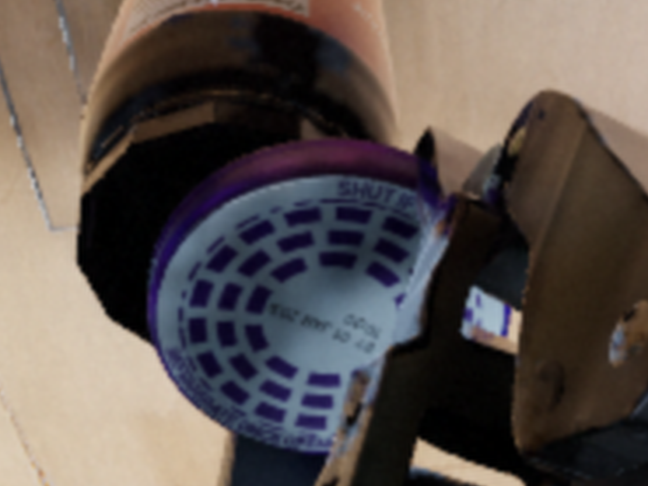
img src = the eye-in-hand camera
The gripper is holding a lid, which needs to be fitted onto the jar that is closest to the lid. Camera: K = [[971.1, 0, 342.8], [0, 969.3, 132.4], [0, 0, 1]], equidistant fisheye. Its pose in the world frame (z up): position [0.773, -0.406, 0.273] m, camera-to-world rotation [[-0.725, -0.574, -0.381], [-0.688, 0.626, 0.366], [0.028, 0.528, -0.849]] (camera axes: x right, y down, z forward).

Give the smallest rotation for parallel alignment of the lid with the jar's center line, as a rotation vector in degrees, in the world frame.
[-4, -3, 0]

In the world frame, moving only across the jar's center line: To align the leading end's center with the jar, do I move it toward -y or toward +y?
+y

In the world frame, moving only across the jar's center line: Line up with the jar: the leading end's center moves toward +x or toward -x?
+x

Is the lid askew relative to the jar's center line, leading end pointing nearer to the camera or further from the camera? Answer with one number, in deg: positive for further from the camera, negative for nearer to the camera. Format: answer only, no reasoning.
5.5

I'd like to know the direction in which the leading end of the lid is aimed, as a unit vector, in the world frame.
[-0.06, 0.08, -1.00]

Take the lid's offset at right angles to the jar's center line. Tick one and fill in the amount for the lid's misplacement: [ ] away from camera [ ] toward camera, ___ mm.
Away from camera, 2.9 mm

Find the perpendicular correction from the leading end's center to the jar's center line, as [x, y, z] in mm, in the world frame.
[16.4, 9.9, 0.0]
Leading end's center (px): (329, 297)
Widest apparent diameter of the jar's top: 314 px
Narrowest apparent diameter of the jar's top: 241 px
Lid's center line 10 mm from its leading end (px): (330, 330)
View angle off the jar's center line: 39.5°
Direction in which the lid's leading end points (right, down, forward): [-0.04, -0.44, 0.90]
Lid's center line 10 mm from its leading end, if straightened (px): (330, 334)
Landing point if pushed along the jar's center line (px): (328, 274)
